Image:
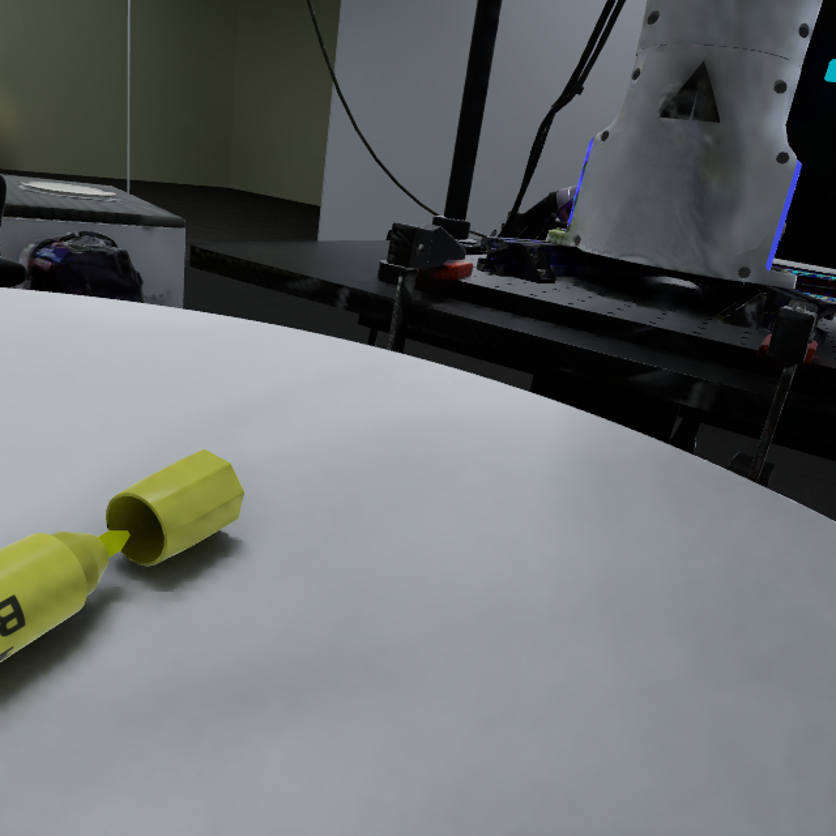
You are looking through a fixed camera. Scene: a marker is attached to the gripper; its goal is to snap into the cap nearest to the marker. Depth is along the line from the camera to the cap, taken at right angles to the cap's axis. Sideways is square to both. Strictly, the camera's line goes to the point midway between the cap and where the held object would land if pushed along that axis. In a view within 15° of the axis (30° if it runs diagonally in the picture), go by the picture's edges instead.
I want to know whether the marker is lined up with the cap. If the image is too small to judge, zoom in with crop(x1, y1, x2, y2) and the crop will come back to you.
crop(0, 420, 220, 640)
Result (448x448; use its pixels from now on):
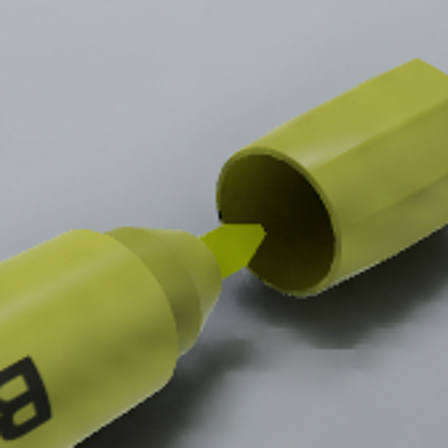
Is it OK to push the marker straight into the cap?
Yes. It's lined up and straight, so slide it straight in.
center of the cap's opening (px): [276, 223]
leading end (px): [251, 234]
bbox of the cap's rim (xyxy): [219, 154, 334, 291]
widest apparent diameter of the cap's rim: 149 px
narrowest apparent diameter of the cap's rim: 100 px
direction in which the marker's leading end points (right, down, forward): [0.36, -0.26, 0.89]
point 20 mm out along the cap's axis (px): [98, 321]
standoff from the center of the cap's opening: 2.6 mm
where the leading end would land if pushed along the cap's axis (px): [272, 223]
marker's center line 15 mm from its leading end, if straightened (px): [118, 308]
